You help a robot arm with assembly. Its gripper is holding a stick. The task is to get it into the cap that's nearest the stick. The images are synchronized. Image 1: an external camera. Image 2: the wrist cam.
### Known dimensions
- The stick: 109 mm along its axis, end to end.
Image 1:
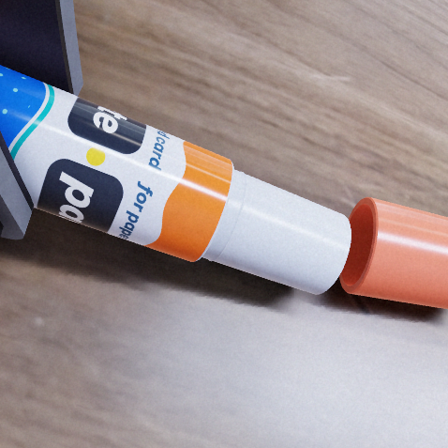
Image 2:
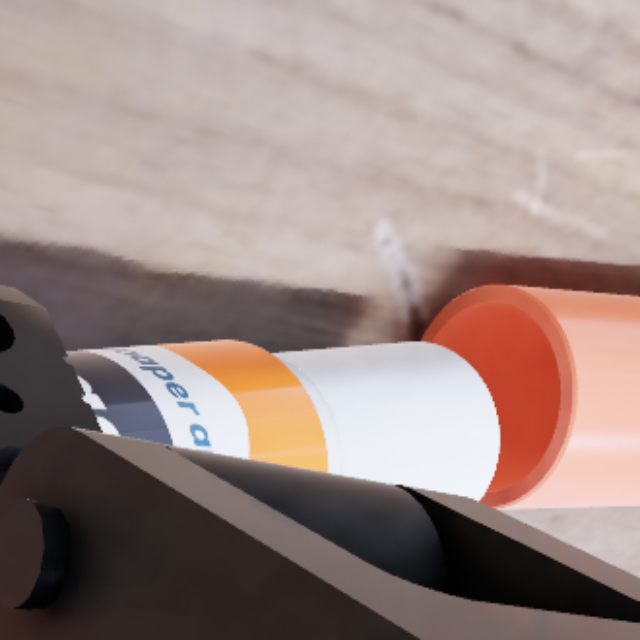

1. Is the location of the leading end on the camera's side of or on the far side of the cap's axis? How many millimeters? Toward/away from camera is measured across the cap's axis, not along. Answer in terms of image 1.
Camera's side, 3.1 mm

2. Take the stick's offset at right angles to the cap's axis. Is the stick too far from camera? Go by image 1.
No

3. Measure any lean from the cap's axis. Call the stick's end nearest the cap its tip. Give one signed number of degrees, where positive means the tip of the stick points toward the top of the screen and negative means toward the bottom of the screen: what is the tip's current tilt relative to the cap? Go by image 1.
-8

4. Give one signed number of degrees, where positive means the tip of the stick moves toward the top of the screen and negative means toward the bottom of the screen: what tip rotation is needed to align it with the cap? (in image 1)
8

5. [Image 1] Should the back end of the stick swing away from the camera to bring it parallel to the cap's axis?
Yes

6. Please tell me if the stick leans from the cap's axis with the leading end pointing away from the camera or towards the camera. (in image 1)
Away
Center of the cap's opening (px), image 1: [356, 244]
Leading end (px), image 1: [327, 254]
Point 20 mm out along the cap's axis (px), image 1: [281, 229]
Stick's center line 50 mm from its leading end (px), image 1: [134, 181]
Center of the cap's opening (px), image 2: [485, 397]
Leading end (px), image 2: [418, 435]
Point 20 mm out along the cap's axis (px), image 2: [350, 393]
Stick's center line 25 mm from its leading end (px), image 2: [274, 456]
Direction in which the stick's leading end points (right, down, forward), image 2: [0.73, -0.12, 0.67]
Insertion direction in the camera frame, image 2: [0.85, -0.02, 0.52]
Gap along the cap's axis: 7.9 mm
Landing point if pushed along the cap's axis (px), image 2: [469, 436]
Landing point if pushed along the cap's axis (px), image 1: [357, 259]

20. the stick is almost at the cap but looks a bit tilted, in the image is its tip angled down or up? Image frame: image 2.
its tip is angled up.

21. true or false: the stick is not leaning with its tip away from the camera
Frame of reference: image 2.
false
